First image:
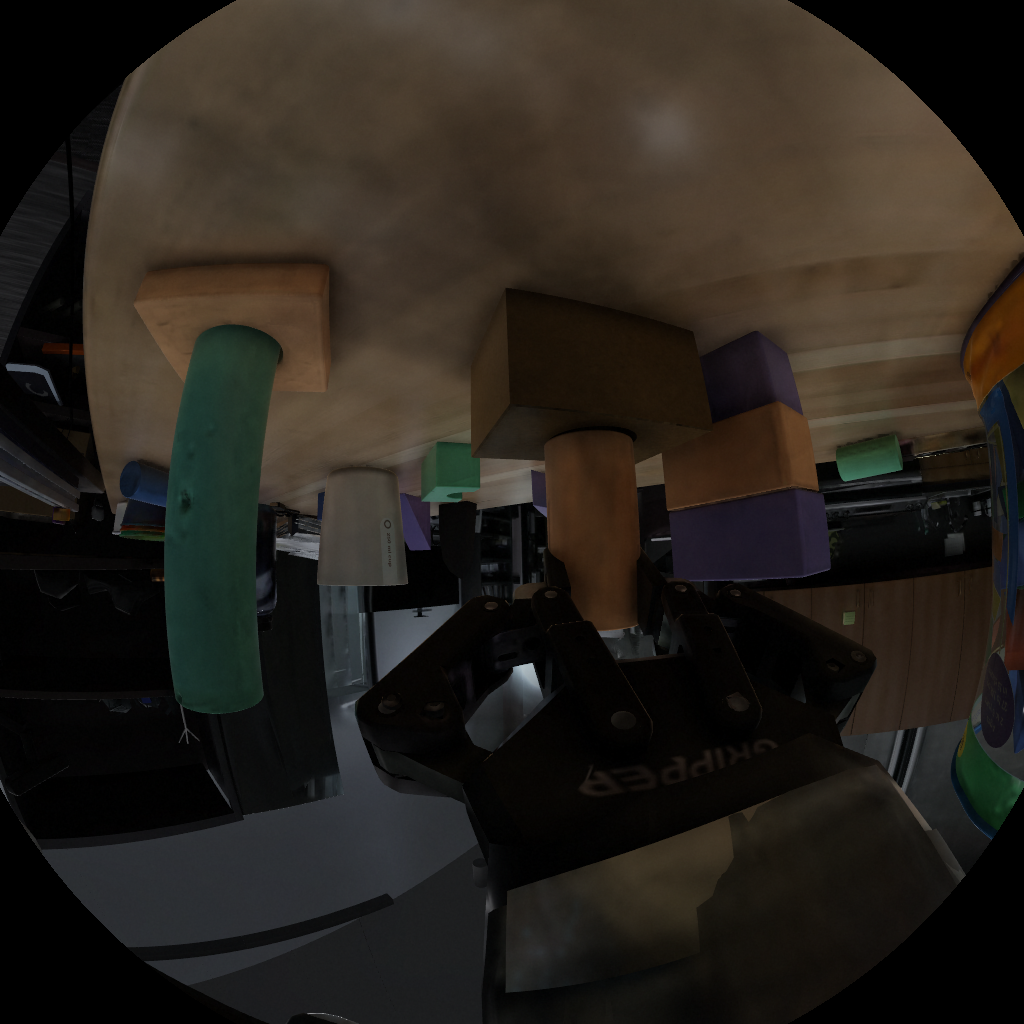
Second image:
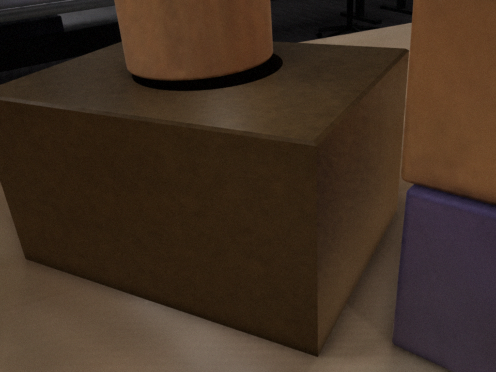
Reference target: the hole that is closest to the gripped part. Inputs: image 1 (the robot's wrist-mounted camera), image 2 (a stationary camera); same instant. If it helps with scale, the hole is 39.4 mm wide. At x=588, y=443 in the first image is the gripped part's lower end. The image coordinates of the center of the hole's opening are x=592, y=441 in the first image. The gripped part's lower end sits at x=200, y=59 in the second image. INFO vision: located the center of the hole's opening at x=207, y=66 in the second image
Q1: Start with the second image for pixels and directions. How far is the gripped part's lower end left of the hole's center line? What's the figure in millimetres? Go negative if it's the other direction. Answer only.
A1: 1.7

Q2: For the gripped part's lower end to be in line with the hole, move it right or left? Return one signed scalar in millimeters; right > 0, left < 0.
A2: 1.7

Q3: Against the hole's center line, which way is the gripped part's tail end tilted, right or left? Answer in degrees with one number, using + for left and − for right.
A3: 1

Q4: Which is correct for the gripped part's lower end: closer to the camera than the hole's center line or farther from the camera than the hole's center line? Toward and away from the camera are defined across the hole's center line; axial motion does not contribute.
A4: farther

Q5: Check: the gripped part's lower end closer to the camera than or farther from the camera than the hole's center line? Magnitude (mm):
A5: 2.0 mm farther

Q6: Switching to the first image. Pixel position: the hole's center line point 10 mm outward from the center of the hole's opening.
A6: x=594, y=463

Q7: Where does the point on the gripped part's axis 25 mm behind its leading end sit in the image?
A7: x=591, y=501

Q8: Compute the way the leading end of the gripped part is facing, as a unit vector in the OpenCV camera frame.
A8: [-0.02, -0.99, 0.13]

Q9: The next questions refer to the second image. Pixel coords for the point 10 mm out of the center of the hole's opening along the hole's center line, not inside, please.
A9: x=203, y=27

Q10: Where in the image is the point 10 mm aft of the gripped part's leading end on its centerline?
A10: x=195, y=19

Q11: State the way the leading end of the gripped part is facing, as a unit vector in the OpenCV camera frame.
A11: [0.08, 0.88, 0.47]

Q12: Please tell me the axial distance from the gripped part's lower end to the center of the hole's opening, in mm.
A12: 1.6

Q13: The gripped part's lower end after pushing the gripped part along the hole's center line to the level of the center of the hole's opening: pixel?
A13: x=201, y=65

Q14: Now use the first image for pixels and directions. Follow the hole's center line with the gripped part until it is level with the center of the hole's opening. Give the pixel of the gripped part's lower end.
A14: x=588, y=440
